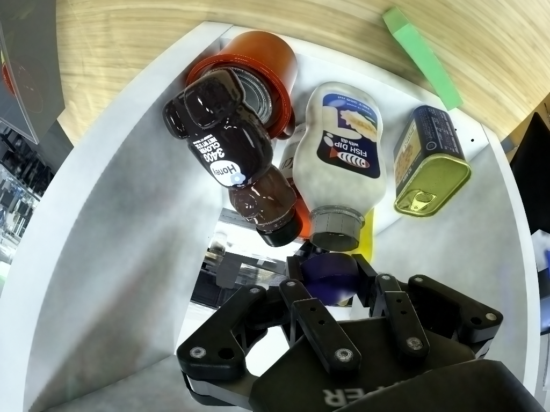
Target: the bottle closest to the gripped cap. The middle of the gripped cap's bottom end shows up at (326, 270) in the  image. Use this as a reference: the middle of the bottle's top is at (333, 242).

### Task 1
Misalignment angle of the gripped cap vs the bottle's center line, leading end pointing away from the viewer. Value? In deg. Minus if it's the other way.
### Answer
19
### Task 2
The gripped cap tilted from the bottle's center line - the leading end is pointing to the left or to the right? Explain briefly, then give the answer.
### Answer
Leading end at (326, 270)
10 mm back along its center line: (328, 283)
If it were straight, that would be at (324, 285)
The difference has a component of 4.2 px to the right
At about 1.54 px/mm, that's 4.2 / 1.54 = 2.7 mm
Its tail end leans asin(2.7 / 10) = 16° that way, so its leading end points to the left
Answer: Left
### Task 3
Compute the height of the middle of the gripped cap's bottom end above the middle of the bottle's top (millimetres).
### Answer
19.7
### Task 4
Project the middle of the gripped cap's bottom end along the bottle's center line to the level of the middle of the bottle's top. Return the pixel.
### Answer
(330, 243)
